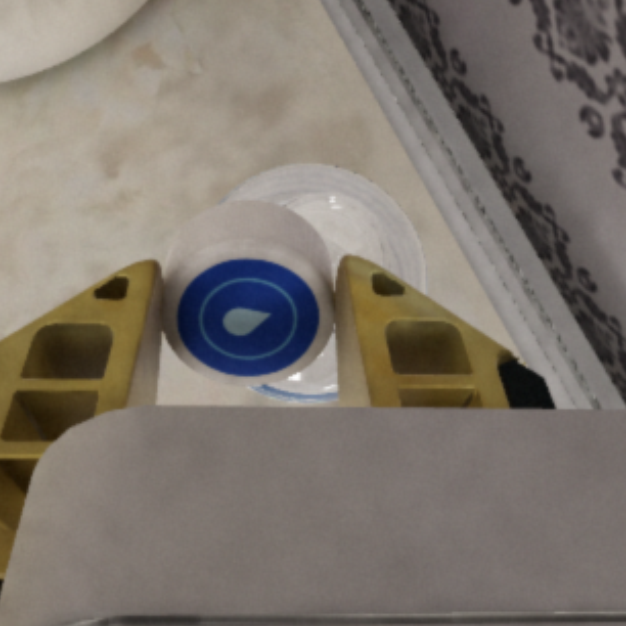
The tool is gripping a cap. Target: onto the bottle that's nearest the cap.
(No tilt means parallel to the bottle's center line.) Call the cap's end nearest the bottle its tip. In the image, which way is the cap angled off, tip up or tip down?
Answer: Tip up
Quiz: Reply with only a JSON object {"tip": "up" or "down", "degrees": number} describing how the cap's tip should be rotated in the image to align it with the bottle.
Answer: {"tip": "down", "degrees": 37}
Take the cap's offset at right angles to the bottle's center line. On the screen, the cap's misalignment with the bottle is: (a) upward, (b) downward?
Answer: (b) downward
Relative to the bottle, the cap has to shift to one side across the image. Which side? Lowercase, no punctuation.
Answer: right
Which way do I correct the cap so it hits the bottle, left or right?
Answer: right
